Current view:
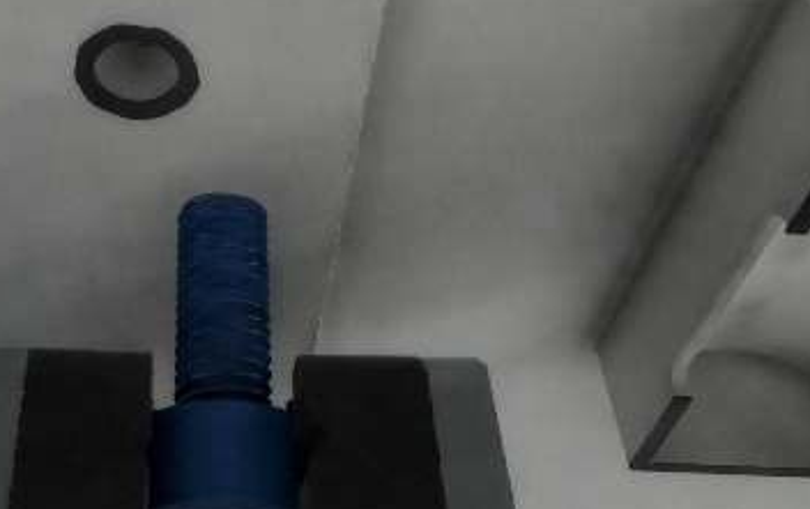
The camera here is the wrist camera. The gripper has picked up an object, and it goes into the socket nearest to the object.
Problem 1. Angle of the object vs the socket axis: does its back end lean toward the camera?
No
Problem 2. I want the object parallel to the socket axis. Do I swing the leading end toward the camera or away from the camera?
Away
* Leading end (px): (222, 213)
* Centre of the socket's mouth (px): (136, 74)
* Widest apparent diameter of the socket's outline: 85 px
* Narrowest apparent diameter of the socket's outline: 66 px
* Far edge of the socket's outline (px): (135, 106)
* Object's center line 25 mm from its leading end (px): (221, 481)
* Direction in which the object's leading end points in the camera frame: [0.02, -0.86, 0.51]
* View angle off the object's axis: 59 degrees
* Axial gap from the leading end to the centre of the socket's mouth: 0.019 m
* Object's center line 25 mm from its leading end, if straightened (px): (220, 454)
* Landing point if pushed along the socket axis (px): (224, 78)
